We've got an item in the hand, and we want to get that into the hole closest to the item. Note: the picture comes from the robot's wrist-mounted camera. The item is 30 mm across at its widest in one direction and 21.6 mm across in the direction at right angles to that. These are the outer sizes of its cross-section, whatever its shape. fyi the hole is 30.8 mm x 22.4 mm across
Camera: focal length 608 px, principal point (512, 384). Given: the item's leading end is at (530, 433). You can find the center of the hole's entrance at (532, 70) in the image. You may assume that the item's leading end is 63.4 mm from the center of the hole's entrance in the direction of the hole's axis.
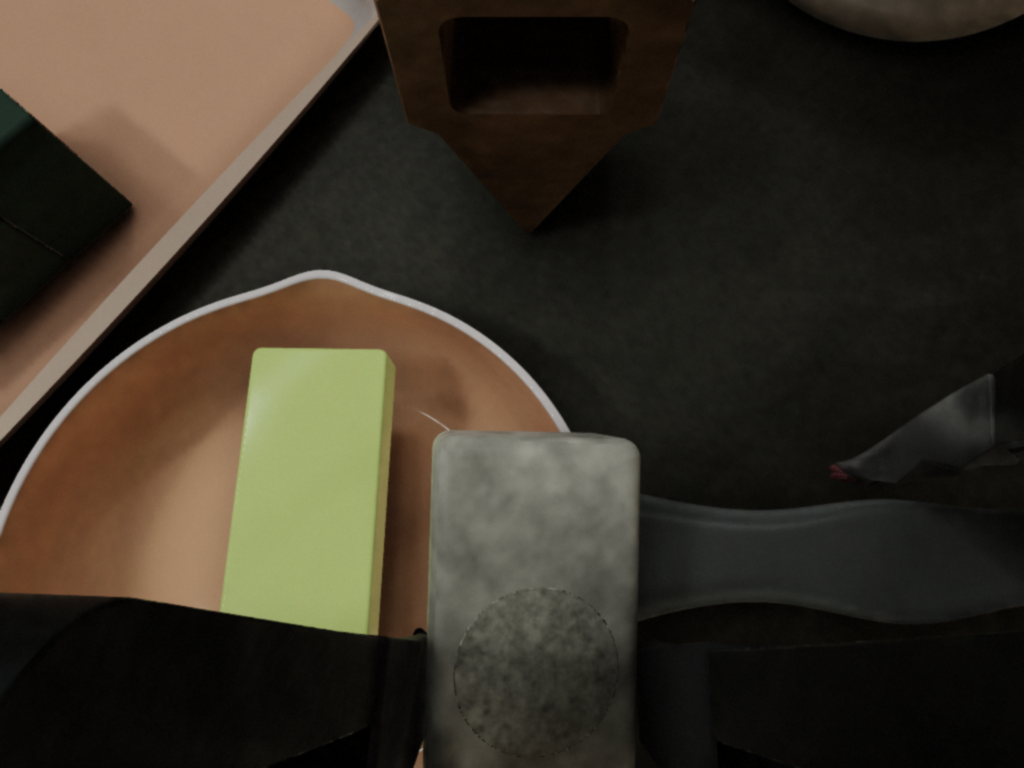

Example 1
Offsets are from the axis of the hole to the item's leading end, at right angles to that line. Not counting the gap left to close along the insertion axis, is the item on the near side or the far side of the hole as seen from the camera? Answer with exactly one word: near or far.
far
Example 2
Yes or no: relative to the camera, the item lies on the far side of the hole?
Yes
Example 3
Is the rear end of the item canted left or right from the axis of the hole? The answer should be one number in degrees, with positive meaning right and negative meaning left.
-1
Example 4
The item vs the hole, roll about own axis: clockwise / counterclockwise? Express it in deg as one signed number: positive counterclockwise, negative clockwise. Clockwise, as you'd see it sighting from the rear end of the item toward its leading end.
-9
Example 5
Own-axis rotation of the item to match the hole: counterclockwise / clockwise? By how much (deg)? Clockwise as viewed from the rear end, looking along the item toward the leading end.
counterclockwise, 9 degrees
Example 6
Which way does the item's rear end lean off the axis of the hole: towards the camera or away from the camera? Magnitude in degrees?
away, 12 degrees
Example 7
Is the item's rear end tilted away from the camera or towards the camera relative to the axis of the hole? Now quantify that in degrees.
away, 12 degrees
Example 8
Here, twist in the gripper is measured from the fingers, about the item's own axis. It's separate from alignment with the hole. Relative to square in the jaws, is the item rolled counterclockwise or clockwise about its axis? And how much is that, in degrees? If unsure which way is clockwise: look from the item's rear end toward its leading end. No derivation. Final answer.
clockwise, 9 degrees
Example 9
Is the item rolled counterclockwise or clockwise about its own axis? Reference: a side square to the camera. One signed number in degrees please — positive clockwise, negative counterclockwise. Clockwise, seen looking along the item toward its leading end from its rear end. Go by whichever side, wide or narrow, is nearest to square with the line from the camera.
10
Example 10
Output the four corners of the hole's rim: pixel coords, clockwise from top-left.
(436, 17), (632, 17), (611, 114), (451, 114)
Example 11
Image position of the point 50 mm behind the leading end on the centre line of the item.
(522, 760)
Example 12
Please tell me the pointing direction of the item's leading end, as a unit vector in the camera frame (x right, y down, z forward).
[0.03, -1.00, 0.04]
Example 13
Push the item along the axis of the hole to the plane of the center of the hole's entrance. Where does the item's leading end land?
(532, 89)
